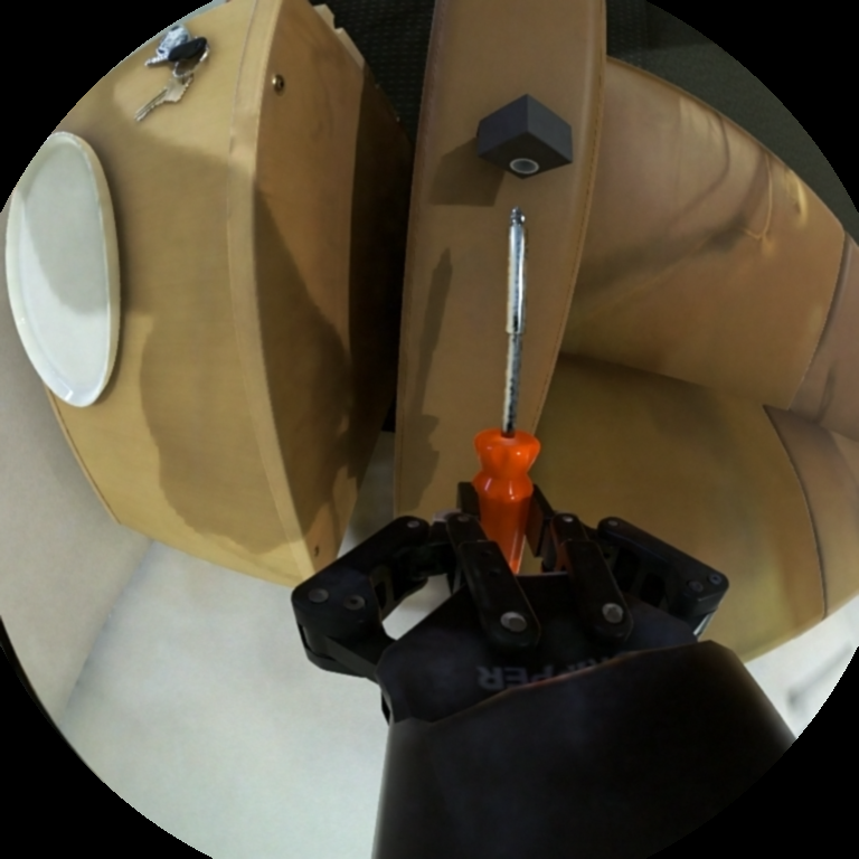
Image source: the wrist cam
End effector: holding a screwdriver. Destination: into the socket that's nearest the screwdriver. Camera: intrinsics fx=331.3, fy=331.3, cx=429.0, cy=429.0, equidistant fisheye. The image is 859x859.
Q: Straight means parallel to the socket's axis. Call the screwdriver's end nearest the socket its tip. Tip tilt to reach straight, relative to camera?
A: 4° away from the camera.

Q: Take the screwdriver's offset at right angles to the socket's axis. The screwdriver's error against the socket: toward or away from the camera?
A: Toward

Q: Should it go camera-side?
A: No.

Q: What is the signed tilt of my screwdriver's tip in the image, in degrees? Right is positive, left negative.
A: -3°

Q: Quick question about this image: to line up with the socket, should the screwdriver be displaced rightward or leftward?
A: It should be displaced rightward.
